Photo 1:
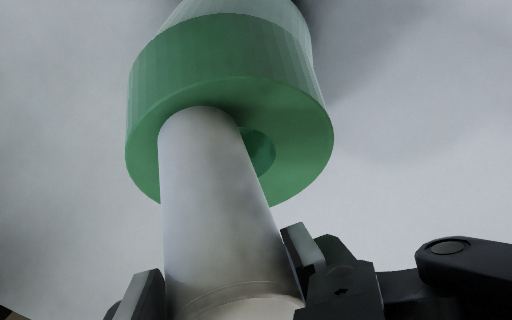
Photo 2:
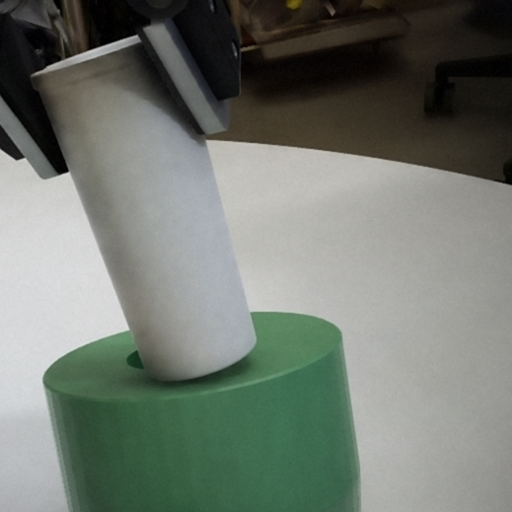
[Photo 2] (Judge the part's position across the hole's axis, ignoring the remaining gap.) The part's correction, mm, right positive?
-2.8 mm

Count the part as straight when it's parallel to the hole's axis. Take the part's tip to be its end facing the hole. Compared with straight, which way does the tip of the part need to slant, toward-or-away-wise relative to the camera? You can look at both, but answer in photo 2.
Toward the camera

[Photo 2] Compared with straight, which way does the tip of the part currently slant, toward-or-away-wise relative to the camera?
Away from the camera

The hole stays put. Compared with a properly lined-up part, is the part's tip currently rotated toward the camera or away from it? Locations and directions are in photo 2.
The tip is rotated 5° away from the camera.

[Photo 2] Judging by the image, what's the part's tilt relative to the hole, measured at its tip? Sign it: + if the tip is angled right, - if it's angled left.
8°

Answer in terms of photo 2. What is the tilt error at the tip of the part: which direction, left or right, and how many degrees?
Right, 8°

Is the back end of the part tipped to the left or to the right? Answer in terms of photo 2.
left

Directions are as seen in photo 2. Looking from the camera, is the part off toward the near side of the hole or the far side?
Near side
